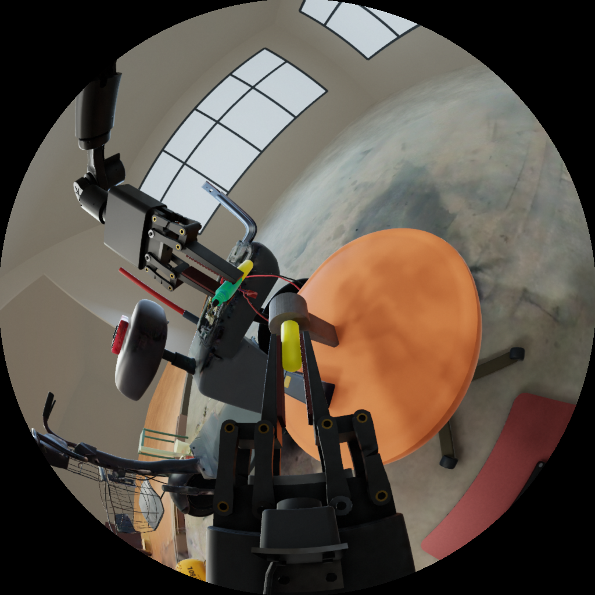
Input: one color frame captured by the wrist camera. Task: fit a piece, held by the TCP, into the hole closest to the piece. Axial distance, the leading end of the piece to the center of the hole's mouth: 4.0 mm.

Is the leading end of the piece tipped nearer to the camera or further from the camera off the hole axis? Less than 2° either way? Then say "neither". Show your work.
If it were straight, the piece would be seen about 47° from end-on
It's seen about 41° from end-on
Its rear end leans 47 - 41 = 6° nearer to the camera, so its leading end points further from the camera
=> further
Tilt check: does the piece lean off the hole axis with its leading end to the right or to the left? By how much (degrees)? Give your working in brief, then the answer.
Leading end at (289, 326)
30 mm back along its center line: (291, 350)
If it were straight, that would be at (291, 352)
The difference has a component of 0.5 px to the left
At about 1.2 px/mm, that's 0.5 / 1.2 = 0.4 mm
Its rear end leans asin(0.4 / 30) = 1° that way, so its leading end points to the right
=> right, 1°
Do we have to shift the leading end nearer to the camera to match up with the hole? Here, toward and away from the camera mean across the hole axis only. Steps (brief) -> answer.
Leading end at (289, 326), hole at (289, 327)
Gap along the axis ≈ 4.0 mm
Pushed straight in, it lands at (289, 323)
Its miss has a component of 3.5 px nearer to the camera
Scale that way ≈ 0.71 px/mm
Offset = 3.5 / 0.71 = 4.9 mm
=> no
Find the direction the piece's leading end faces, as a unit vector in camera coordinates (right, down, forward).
[-0.07, -0.54, 0.84]
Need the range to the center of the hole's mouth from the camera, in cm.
20.0 cm
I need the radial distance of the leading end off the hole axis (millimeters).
4.9 mm
